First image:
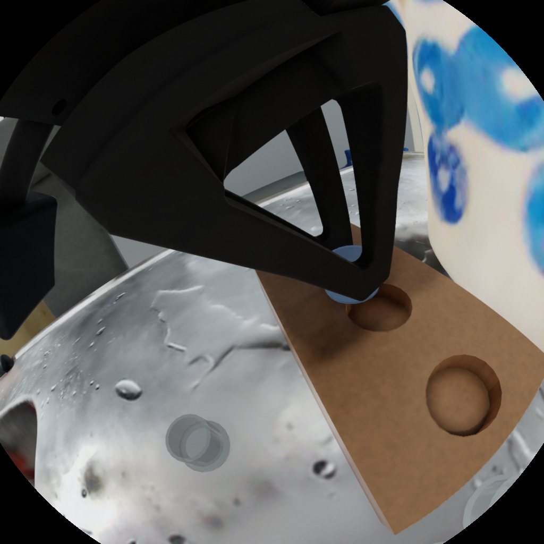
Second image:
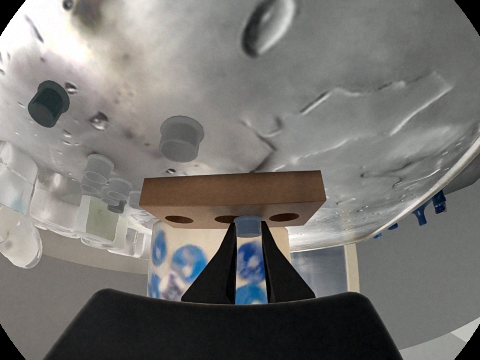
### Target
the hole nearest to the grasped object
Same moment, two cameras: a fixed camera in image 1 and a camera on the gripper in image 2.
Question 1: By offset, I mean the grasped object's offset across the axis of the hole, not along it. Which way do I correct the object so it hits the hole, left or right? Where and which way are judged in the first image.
right
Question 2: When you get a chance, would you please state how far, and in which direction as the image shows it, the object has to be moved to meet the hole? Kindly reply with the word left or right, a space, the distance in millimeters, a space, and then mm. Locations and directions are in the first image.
right 10.4 mm
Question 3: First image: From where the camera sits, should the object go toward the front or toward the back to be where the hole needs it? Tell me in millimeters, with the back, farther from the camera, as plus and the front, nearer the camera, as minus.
-10.7 mm
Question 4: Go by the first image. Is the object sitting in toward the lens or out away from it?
out
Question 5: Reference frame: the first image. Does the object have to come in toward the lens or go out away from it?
in
